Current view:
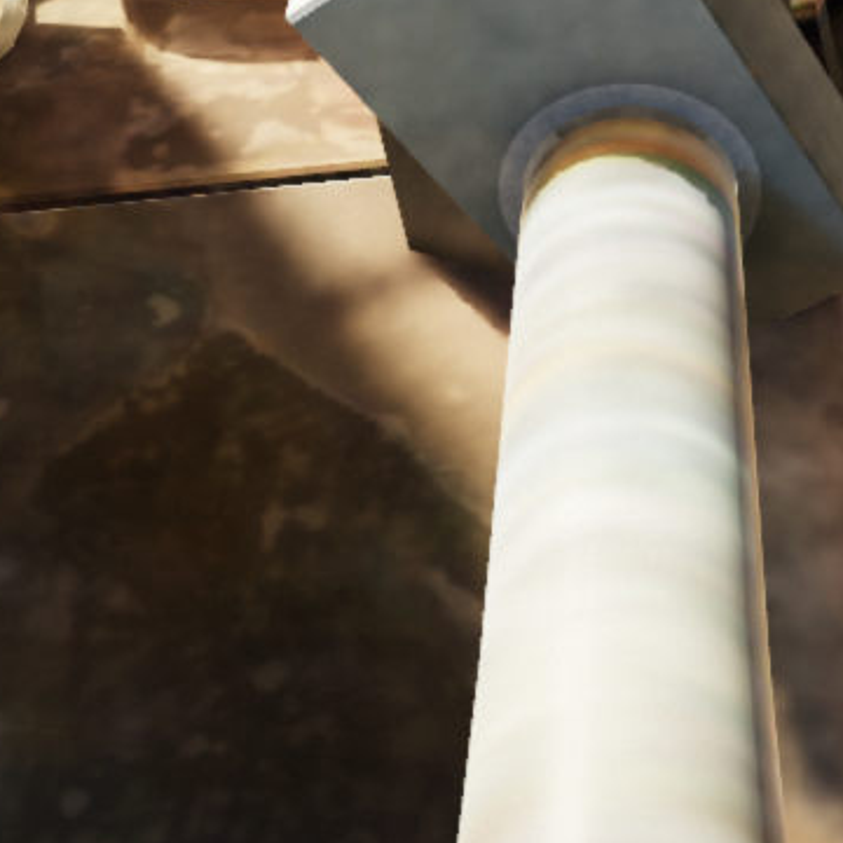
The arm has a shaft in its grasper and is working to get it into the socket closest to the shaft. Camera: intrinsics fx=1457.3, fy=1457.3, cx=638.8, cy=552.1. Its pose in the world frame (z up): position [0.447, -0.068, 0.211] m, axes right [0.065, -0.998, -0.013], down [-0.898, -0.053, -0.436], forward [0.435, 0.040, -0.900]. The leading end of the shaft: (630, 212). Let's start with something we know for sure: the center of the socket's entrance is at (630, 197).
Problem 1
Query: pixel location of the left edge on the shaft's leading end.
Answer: (522, 210)
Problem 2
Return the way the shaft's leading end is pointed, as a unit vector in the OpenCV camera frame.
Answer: [0.00, -0.71, 0.70]
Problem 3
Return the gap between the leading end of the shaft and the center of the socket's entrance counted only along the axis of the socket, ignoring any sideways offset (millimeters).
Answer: 5.9
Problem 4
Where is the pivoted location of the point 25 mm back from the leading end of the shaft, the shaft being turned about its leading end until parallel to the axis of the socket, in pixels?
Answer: (627, 348)
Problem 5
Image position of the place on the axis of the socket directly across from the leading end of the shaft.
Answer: (629, 225)
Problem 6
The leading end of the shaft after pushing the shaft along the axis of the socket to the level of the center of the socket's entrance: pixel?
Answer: (631, 183)
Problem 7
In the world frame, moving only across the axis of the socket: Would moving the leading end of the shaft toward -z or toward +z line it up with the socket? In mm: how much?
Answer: 2.1 mm -z
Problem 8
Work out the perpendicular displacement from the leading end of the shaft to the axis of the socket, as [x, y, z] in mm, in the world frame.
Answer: [-0.5, 0.1, -2.1]
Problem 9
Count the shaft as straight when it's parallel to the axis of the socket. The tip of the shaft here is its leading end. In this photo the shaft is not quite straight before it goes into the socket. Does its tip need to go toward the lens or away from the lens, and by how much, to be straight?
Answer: Toward the lens, 6.9°
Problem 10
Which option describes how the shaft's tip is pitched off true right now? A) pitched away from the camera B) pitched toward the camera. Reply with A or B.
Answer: A
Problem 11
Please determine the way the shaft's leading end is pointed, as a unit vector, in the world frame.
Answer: [0.95, 0.06, -0.32]
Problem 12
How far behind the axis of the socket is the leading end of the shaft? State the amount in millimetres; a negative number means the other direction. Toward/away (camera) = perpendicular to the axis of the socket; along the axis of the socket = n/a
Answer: -2.2
